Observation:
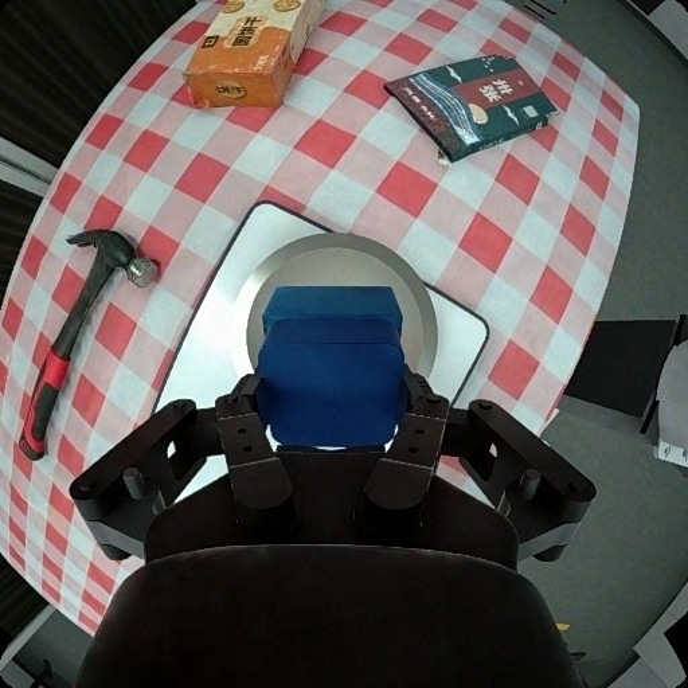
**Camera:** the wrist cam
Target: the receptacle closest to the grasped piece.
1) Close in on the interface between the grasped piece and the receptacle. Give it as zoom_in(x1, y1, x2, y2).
zoom_in(90, 170, 440, 520)
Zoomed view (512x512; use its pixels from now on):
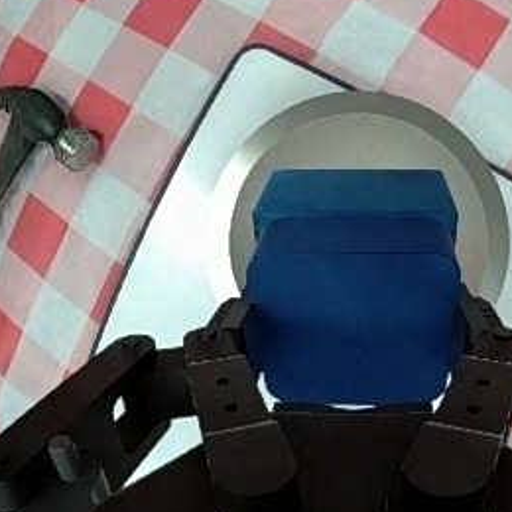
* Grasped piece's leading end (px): (357, 243)
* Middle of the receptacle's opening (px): (357, 243)
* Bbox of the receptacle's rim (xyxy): [228, 113, 487, 371]
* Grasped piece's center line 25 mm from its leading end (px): (356, 277)
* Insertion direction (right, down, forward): [-0.02, -0.05, 1.00]
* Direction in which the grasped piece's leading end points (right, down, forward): [-0.01, -0.51, 0.86]
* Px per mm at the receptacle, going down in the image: 2.3
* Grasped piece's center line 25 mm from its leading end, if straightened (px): (357, 244)
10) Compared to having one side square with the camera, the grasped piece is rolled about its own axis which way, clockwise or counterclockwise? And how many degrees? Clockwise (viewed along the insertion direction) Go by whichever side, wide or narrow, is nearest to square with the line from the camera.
2° counterclockwise
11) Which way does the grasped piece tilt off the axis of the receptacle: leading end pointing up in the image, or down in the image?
Up
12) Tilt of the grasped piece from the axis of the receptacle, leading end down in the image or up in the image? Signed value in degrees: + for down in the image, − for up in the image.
-28
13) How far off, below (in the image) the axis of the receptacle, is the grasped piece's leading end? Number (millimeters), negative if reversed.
-1
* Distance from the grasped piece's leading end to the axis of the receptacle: 1 mm
